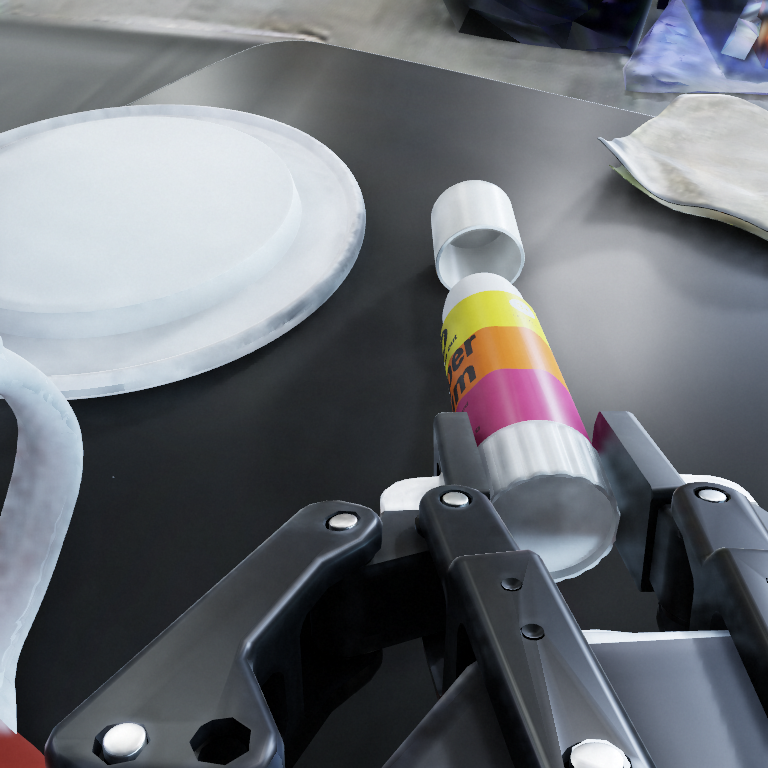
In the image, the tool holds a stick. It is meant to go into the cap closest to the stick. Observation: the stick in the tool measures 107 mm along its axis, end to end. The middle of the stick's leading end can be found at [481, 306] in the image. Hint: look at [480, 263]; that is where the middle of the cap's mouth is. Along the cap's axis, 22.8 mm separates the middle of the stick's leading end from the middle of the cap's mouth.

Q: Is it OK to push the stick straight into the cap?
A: No. Swing the stick's back end 3° to the left and 14° away from the viewer, pivoting on its leading end. Move the stick 2.0 mm to the right. Then guide it straight in.
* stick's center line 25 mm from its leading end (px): [492, 342]
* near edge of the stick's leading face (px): [474, 273]
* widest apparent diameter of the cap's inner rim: 83 px
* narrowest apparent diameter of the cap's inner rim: 66 px
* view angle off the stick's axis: 26°
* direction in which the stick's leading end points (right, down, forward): [-0.01, -0.51, 0.86]
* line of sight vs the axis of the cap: 37°
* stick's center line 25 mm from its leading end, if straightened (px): [490, 360]
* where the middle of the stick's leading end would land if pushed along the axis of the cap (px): [474, 264]
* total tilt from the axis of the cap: 14°
